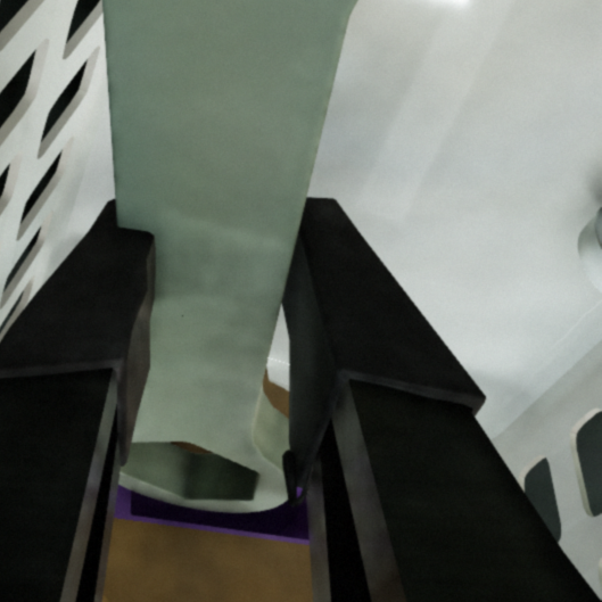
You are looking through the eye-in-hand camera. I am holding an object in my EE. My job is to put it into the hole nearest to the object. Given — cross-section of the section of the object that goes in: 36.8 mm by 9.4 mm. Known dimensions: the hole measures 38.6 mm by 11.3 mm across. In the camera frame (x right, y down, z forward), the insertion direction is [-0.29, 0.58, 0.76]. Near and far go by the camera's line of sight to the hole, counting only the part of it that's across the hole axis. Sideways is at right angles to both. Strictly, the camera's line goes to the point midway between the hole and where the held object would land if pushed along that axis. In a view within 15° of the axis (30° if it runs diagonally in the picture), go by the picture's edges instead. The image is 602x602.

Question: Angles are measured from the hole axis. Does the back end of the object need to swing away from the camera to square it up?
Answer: Yes
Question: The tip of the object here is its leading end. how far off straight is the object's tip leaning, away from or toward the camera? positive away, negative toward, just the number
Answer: +16°
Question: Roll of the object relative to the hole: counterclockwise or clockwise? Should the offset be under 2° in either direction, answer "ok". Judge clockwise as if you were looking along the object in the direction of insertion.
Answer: clockwise
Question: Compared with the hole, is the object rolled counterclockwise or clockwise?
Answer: clockwise
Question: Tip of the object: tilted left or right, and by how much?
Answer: Right by 8°
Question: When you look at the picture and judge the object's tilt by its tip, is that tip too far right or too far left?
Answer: The tip is too far right.
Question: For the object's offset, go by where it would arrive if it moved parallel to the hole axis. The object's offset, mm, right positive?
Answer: -8.4 mm
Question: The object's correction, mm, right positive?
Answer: 8.4 mm
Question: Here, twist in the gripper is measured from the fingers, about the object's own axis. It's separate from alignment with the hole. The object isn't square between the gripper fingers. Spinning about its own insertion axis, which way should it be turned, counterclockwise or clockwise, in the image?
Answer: counterclockwise
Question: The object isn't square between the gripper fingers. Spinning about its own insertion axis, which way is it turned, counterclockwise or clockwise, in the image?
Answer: clockwise
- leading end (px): x=186, y=483
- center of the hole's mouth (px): x=228, y=502
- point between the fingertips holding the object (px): x=210, y=219
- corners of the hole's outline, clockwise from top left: x=132, y=461, x=317, y=490, x=323, y=542, x=130, y=515
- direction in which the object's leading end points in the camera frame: [-0.02, 0.47, 0.88]
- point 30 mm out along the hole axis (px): x=287, y=423
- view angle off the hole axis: 34°
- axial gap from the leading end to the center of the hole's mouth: 2.1 mm
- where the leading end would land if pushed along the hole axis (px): x=183, y=488
